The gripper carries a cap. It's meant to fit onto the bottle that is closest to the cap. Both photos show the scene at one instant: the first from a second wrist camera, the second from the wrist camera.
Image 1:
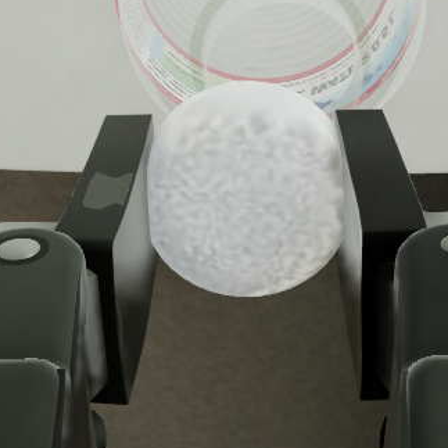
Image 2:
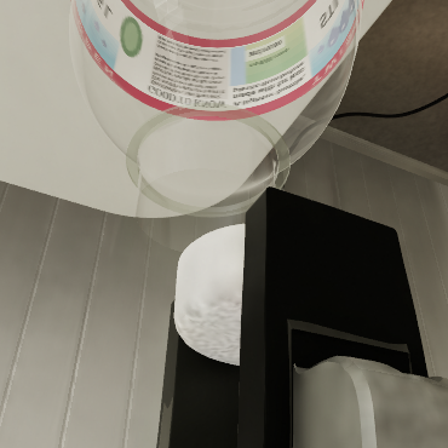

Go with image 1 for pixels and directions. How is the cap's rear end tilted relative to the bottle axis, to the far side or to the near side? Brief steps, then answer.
If it were straight, the cap would be seen about 26° from end-on
It's seen about 24° from end-on
Its rear end leans 26 - 24 = 2° to the near side, so its leading end points to the far side
=> near side

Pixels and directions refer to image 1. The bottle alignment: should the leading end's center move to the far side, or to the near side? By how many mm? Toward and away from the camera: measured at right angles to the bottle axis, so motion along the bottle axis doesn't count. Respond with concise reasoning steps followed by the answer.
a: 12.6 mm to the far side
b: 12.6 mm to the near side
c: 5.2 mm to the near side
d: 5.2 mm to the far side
Image 1: leading end at (247, 175), bottle at (284, 79)
Image 2: leading end at (262, 271), bottle at (204, 216)
Let g be the gap along the axis, d the offset away from image 1's camera, and s the offset to the right in image 1
s ≈ -6.1 mm
In image 1 it looks 12.6 mm out along the axis: 0.33 g + 0.94 d + 0.07 s = 12.6
In image 2 it looks 8.7 mm out along the axis: 0.8 g + 0.19 d - 0.58 s = 8.7
Solving: g = 3.4 mm, d = 12.6 mm
=> b
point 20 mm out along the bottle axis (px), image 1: (292, 135)
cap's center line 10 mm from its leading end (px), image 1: (246, 206)
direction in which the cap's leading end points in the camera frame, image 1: [0.08, -0.24, 0.97]
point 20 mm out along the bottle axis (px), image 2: (199, 333)
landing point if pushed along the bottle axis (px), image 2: (262, 253)
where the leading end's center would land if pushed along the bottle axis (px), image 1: (247, 164)
